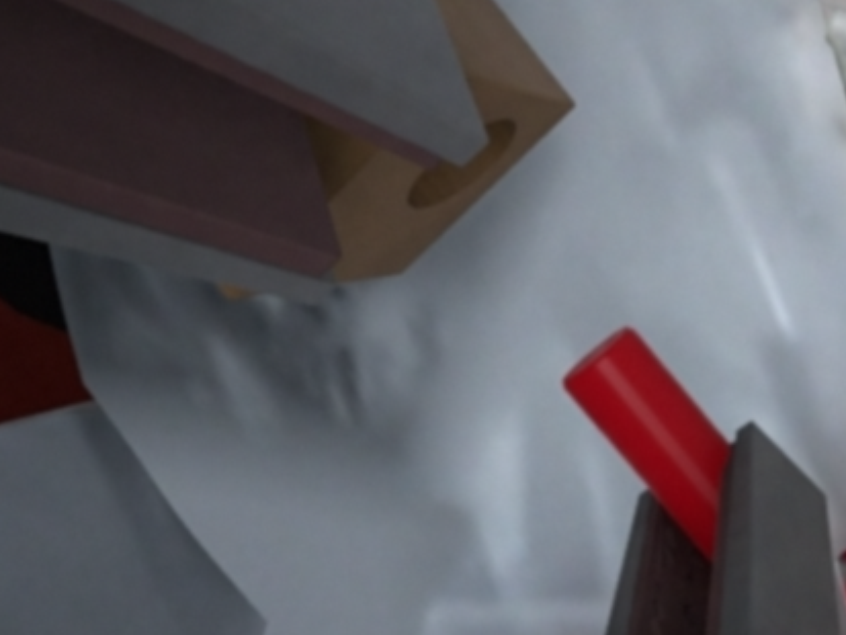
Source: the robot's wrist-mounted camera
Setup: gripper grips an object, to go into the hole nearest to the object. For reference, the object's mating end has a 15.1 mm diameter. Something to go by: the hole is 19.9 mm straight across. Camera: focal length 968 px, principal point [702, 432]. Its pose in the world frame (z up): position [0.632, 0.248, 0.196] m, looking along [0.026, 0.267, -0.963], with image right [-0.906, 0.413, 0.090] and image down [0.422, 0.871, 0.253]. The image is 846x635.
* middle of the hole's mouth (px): [462, 164]
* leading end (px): [594, 353]
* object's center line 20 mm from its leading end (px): [673, 446]
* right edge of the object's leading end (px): [630, 323]
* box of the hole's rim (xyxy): [407, 118, 516, 208]
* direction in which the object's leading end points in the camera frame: [-0.62, -0.75, -0.24]
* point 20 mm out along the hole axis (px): [547, 270]
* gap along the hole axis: 33.2 mm
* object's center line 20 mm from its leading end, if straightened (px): [672, 450]
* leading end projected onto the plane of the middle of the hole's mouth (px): [462, 189]
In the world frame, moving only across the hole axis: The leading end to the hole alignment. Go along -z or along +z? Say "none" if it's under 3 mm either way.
+z
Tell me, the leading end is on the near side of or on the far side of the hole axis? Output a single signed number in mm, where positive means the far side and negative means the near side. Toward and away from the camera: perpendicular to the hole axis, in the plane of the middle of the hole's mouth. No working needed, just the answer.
9.4
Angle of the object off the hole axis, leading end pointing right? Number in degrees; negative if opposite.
-1.3
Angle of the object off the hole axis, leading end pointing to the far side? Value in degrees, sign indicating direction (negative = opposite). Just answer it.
-10.9
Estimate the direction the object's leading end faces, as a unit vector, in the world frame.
[0.24, -0.97, -0.02]
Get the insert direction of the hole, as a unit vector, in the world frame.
[0.23, -0.95, -0.21]
